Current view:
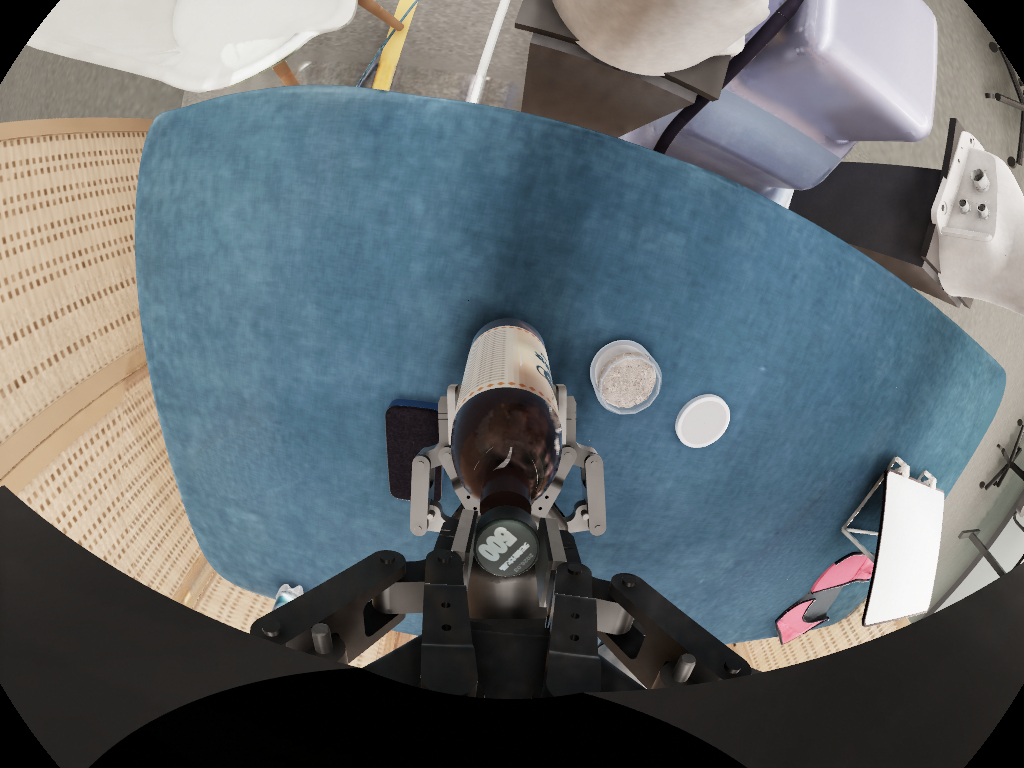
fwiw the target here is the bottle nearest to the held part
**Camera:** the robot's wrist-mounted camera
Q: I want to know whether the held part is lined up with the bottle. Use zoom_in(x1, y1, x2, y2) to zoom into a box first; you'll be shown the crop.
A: zoom_in(450, 460, 570, 580)
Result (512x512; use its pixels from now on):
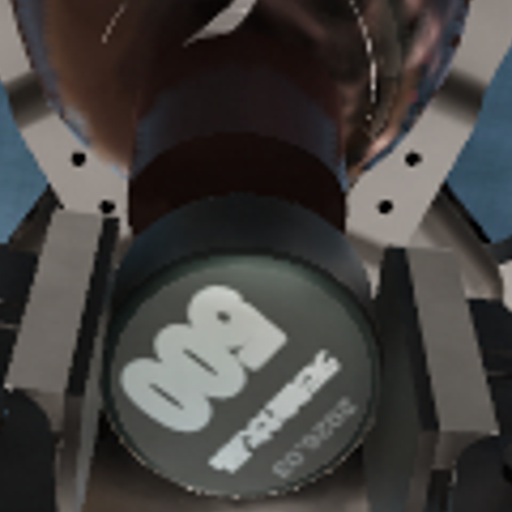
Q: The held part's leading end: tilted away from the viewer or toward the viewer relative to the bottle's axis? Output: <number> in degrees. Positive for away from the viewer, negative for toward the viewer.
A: 22
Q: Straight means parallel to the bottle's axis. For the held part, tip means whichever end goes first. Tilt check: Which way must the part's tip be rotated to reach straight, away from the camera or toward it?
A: The tip must be rotated 22° toward the camera.
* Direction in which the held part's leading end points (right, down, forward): [-0.01, -0.08, 1.00]
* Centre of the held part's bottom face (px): x=241, y=314
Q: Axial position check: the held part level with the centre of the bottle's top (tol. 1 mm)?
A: No
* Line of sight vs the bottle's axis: 44°
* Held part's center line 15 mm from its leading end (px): x=241, y=378
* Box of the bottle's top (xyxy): [126, 132, 347, 289]
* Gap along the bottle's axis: 11 mm
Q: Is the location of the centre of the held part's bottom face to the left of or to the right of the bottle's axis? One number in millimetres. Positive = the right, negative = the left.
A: 1
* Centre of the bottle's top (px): x=236, y=214
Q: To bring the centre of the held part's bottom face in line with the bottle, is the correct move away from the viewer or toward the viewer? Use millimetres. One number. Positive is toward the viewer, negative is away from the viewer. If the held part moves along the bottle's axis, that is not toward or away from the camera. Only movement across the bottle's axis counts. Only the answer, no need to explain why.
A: 5
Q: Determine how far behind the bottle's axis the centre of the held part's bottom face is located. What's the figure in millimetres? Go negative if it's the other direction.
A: 5
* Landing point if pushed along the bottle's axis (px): x=242, y=243
